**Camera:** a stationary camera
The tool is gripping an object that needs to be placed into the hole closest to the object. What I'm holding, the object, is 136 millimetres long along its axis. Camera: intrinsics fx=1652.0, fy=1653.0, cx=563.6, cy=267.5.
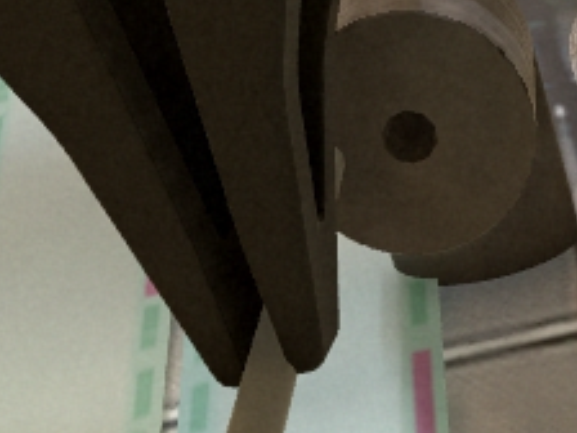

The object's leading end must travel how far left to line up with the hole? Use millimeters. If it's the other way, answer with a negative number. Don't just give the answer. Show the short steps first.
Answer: Leading end at [326, 159], hole at [409, 137]
Gap along the axis ≈ 1.9 mm
Pushed straight in, it lands at [327, 155]
Its miss has a component of 72.7 px left
Scale that way ≈ 7.03 px/mm
Offset = 72.7 / 7.03 = 10.3 mm
So: -10.3
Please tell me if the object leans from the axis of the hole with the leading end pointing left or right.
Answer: Left
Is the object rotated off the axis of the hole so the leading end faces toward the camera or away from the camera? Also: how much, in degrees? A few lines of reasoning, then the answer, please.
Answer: If it were straight, the object would be seen about 18° from end-on
It's seen about 20° from end-on
Its rear end leans 20 - 18 = 2° away from the camera, so its leading end points toward the camera
So: Toward, 2°
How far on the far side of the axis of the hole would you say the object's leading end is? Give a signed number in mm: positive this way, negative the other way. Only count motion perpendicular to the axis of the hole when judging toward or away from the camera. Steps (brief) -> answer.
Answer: Leading end at [326, 159], hole at [409, 137]
Gap along the axis ≈ 1.9 mm
Pushed straight in, it lands at [327, 155]
Its miss has a component of 42.7 px away from the camera
Scale that way ≈ 6.68 px/mm
Offset = 42.7 / 6.68 = 6.4 mm
So: 6.4
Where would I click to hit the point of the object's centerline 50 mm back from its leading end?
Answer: [287, 305]
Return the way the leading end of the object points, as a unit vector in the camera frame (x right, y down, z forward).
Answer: [-0.04, -0.40, 0.92]
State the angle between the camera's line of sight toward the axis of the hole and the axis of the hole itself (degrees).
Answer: 16°
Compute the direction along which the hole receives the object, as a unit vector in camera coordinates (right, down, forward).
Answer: [-0.03, -0.34, 0.94]
